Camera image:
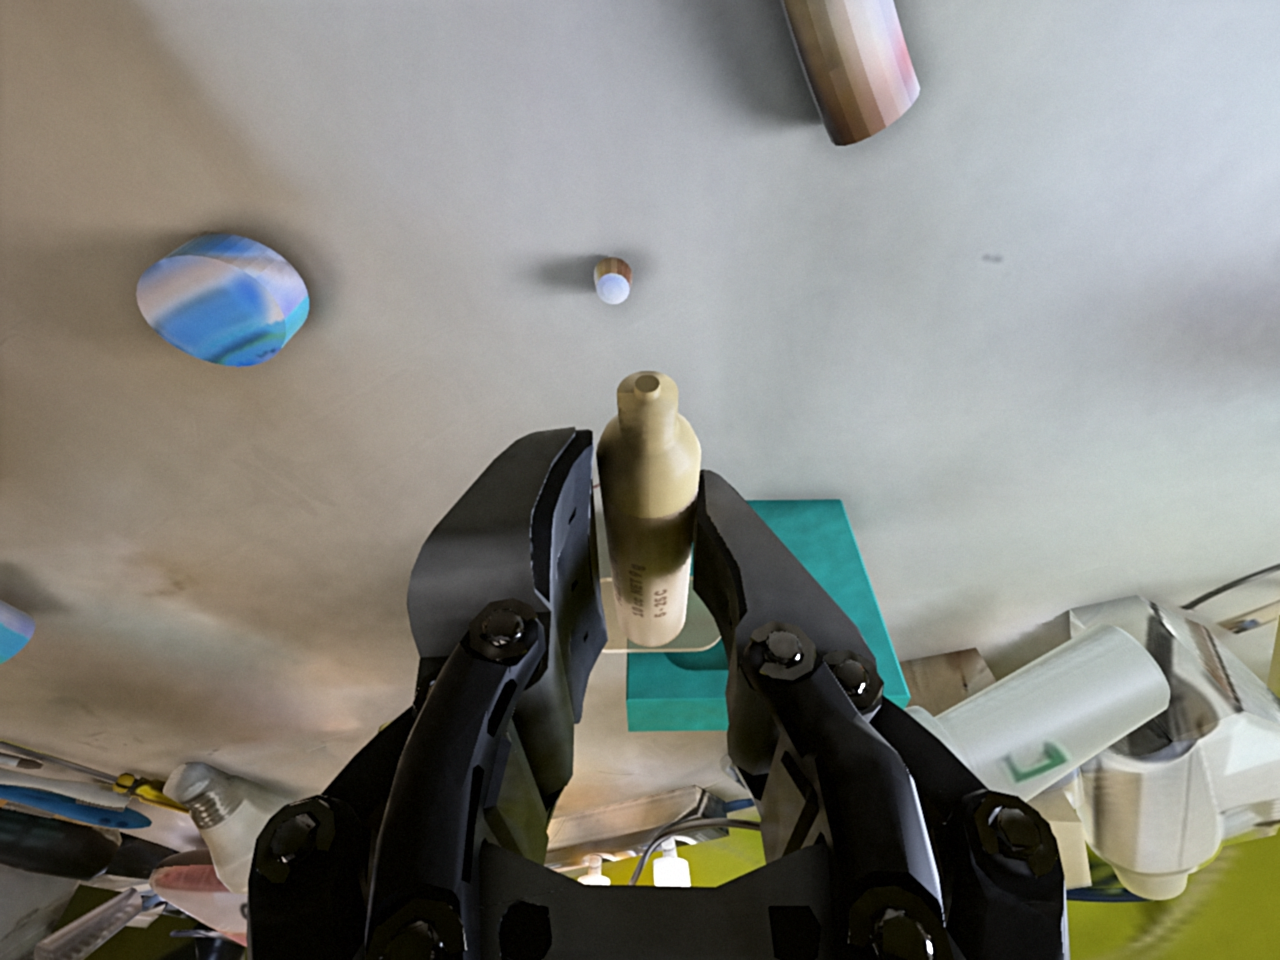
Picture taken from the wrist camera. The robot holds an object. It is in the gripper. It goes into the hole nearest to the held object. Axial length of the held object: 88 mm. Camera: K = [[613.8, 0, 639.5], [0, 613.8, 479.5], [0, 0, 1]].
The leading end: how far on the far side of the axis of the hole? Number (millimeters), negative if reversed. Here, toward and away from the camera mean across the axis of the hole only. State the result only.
-5
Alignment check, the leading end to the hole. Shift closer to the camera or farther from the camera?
Farther
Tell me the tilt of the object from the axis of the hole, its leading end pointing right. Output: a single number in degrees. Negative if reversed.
-1
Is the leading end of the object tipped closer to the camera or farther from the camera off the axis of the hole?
Farther
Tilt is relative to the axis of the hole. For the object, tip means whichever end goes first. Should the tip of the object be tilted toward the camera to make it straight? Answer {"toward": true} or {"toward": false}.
{"toward": true}
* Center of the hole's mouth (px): [734, 632]
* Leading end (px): [650, 615]
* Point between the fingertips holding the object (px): [648, 476]
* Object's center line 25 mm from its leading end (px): [650, 572]
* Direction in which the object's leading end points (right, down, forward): [0.02, 0.58, 0.81]
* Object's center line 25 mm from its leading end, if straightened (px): [649, 554]
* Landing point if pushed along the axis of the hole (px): [651, 641]
